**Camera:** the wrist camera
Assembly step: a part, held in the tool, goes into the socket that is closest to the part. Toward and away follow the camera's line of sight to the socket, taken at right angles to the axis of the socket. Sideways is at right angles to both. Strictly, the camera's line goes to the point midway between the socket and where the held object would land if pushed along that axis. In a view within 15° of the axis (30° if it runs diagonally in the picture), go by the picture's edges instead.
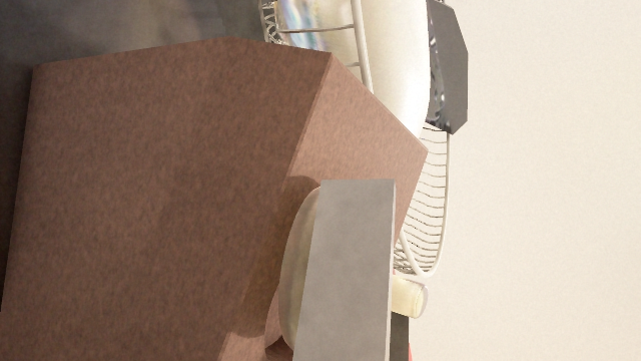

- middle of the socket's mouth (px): (312, 301)
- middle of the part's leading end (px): (310, 266)
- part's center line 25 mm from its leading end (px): (411, 284)
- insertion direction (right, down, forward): [-0.82, -0.26, 0.51]
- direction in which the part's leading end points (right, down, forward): [-0.94, -0.12, 0.32]
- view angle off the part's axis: 71.9 degrees
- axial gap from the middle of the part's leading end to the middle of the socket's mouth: 7.3 mm
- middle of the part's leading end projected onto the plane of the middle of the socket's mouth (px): (287, 256)
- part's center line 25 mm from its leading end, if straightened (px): (401, 305)

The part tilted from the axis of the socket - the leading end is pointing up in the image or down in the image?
down

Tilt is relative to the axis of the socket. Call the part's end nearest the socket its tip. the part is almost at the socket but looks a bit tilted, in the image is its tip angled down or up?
its tip is angled down.

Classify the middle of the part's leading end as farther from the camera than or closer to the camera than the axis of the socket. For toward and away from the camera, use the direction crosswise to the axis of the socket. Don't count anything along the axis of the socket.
closer

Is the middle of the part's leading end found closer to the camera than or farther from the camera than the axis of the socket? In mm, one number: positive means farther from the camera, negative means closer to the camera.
-22.7

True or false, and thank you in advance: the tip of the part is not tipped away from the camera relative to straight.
True

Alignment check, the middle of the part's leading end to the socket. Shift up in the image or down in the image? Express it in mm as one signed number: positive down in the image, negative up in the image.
8.2
